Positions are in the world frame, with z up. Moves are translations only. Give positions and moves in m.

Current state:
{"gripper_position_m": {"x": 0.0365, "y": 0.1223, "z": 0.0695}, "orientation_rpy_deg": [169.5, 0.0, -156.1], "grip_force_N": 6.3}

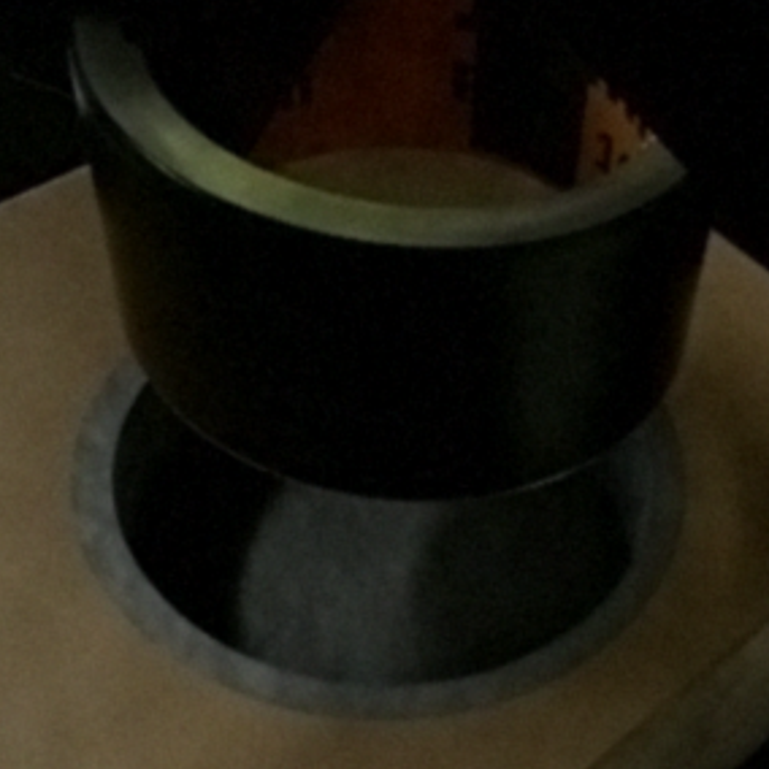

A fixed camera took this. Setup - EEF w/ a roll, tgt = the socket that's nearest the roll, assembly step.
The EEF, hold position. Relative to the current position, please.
{"x": 0.0000, "y": 0.0000, "z": 0.0000}
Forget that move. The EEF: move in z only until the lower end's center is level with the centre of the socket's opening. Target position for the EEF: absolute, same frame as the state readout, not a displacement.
{"x": 0.0365, "y": 0.1223, "z": 0.0507}
